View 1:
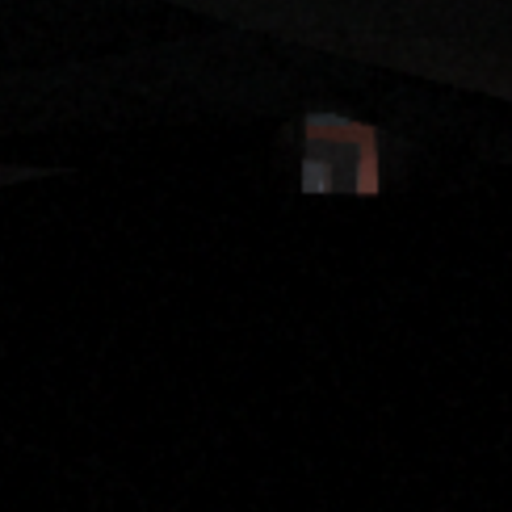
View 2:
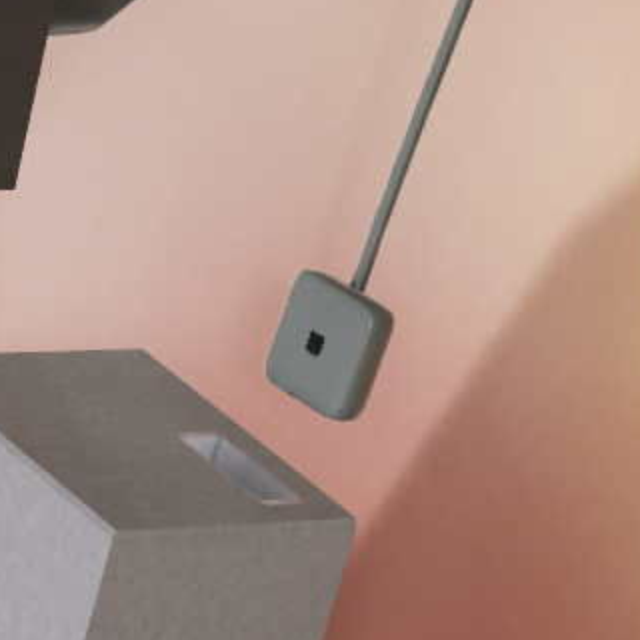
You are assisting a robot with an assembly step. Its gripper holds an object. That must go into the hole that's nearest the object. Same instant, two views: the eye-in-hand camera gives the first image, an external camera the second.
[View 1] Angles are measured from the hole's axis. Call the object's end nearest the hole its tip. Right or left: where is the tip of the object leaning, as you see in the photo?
right
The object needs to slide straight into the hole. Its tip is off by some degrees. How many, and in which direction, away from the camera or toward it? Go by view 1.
8 degrees, toward the camera.
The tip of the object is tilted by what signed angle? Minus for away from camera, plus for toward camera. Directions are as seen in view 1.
+8°
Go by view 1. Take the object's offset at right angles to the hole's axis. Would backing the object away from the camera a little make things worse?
Yes
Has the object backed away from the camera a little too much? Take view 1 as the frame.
Yes
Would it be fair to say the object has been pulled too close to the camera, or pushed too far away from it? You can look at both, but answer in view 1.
pushed
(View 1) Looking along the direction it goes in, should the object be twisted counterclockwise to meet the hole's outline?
No.
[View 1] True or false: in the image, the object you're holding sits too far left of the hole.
False
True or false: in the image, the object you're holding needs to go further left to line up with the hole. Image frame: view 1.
True
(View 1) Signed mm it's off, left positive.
-3.2 mm
